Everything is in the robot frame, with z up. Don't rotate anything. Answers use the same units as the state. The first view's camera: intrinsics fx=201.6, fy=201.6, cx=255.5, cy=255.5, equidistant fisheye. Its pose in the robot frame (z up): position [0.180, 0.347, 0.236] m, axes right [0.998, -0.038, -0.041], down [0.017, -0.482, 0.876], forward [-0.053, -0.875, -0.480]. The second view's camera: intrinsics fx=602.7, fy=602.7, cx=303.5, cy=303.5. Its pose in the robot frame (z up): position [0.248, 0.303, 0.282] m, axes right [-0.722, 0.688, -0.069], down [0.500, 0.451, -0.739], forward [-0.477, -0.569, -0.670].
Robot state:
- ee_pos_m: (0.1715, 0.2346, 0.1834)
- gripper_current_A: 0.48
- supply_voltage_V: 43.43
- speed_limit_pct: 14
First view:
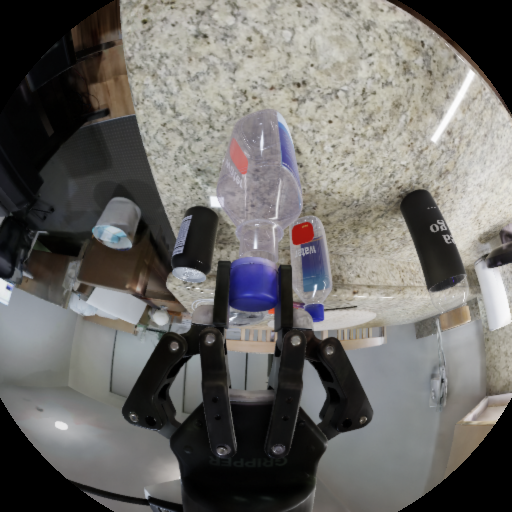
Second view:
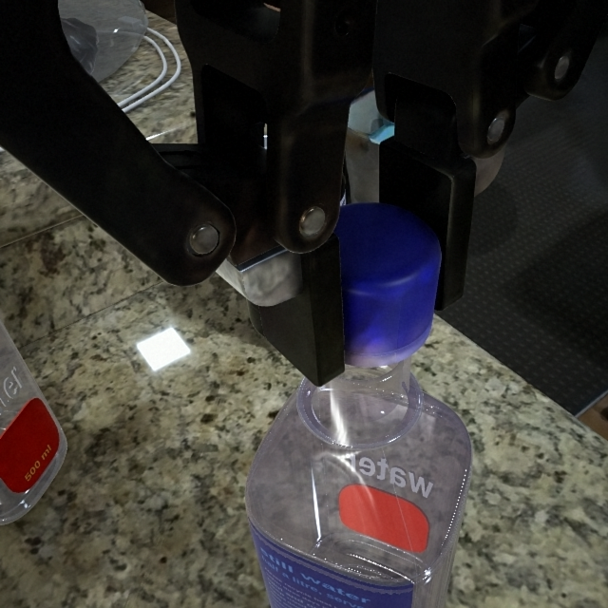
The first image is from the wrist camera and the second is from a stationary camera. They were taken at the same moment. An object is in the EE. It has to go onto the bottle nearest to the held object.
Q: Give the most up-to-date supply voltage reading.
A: 43.43 V
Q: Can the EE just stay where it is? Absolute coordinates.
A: (0.1715, 0.2346, 0.1834)
